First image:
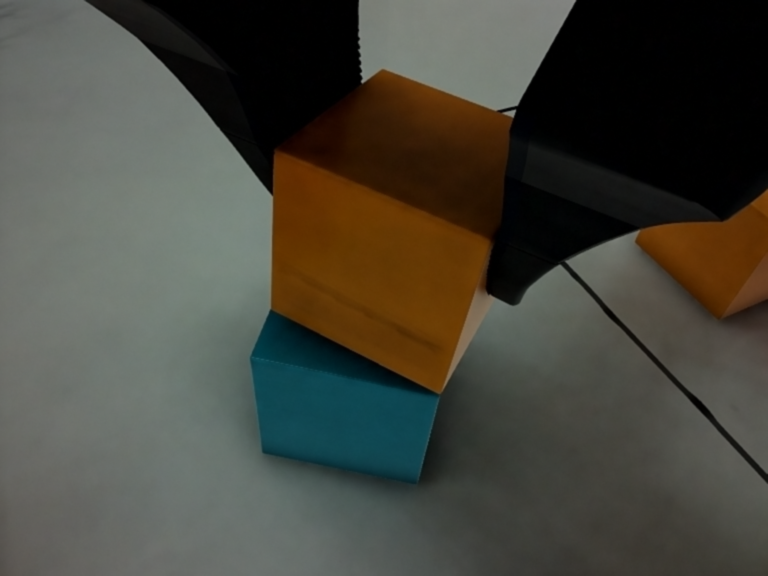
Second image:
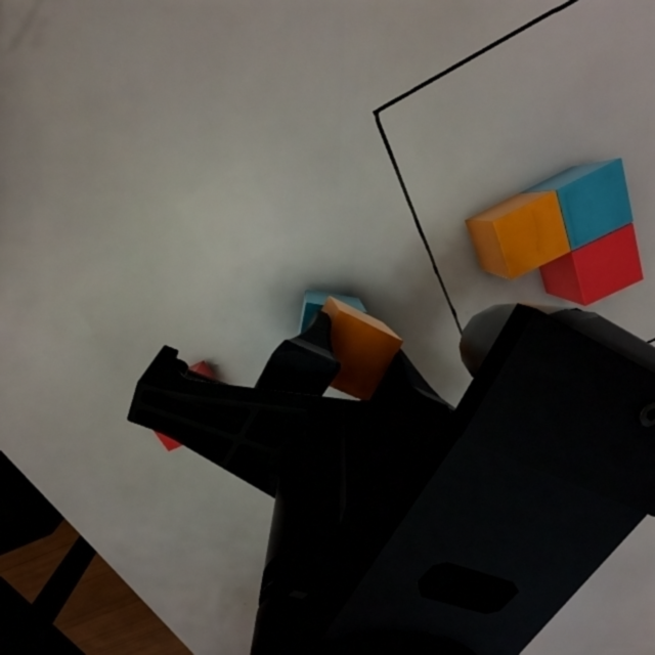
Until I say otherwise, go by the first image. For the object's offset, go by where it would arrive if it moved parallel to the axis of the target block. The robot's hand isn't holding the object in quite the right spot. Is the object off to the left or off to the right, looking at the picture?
It's off to the right.
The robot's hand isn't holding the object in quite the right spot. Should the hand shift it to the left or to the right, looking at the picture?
It should shift it to the left.
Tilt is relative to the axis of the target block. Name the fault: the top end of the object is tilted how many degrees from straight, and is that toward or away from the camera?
3 degrees away from the camera
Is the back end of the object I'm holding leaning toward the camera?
No.
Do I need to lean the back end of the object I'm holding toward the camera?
Yes.
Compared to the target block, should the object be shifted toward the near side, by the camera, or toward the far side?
Toward the near side, 2.0 mm.
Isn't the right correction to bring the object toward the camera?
Yes
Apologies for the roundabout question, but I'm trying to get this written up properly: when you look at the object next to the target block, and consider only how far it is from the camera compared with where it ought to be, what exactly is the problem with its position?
It's too far from the camera
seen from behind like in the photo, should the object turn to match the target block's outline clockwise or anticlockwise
anticlockwise
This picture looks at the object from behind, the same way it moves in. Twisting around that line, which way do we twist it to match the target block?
Counterclockwise.
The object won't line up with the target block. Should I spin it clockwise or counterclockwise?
Spin it 17° counterclockwise.
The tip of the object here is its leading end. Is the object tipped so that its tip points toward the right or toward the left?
Its tip points toward the left.
